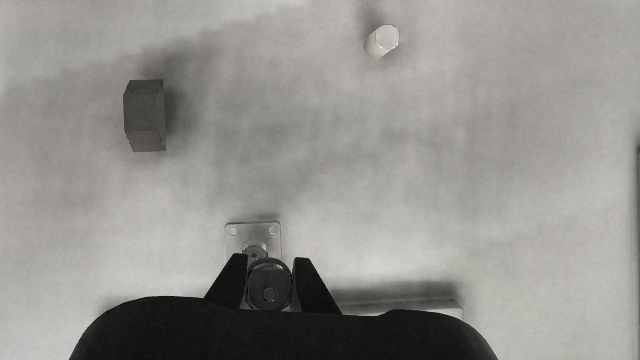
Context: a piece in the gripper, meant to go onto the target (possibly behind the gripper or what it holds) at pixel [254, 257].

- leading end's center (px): (267, 282)
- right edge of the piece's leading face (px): (292, 281)

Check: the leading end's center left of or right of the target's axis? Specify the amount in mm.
3.7 mm right

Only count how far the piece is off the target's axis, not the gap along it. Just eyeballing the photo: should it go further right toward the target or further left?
It should go further left.

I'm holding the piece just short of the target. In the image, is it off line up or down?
down

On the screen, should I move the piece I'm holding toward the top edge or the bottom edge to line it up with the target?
top
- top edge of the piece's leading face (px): (267, 256)

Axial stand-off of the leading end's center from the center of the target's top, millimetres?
Hard to tell when looking along the axis: roughly 2 to 23 mm. A look from the side would settle it.
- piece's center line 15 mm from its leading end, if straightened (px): (269, 292)
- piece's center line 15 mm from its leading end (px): (268, 290)

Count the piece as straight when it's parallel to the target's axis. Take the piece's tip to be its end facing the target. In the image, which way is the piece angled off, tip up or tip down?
Tip down

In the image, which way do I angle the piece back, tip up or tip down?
Tip up
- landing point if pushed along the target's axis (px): (266, 278)
